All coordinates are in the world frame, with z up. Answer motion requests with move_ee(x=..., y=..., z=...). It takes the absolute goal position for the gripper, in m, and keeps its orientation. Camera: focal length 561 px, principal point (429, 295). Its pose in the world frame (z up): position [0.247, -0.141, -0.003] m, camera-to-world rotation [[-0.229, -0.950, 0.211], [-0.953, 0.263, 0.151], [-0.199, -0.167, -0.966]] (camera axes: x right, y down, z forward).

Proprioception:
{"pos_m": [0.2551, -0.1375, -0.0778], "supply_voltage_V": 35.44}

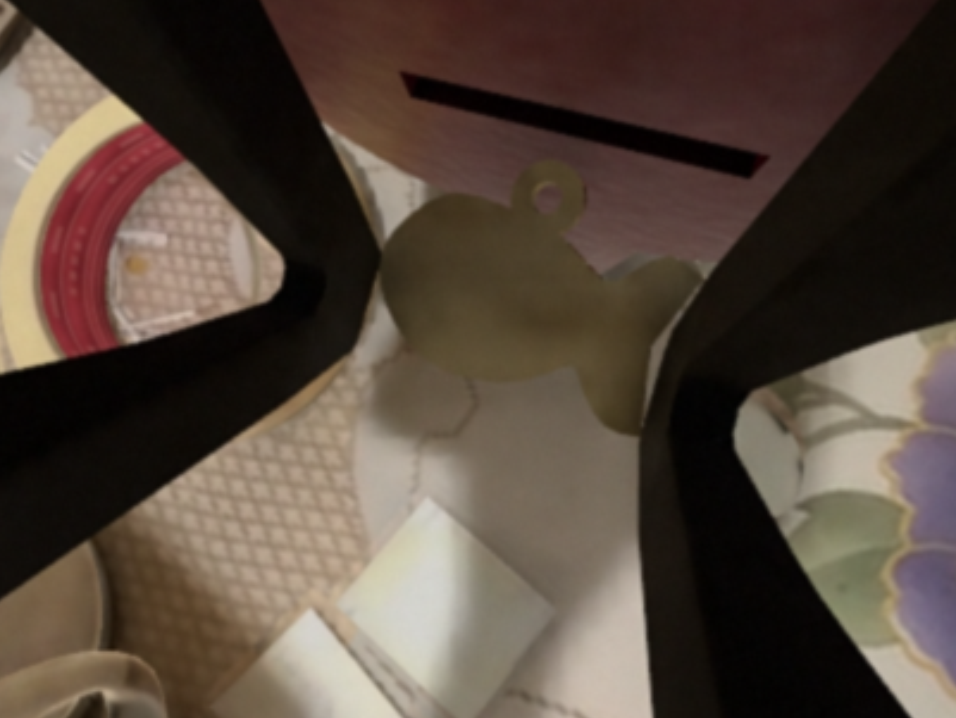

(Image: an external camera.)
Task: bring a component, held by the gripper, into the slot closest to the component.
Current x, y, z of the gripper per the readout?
[0.2551, -0.1375, -0.0778]

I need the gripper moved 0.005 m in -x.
move_ee(x=0.2501, y=-0.1375, z=-0.0778)
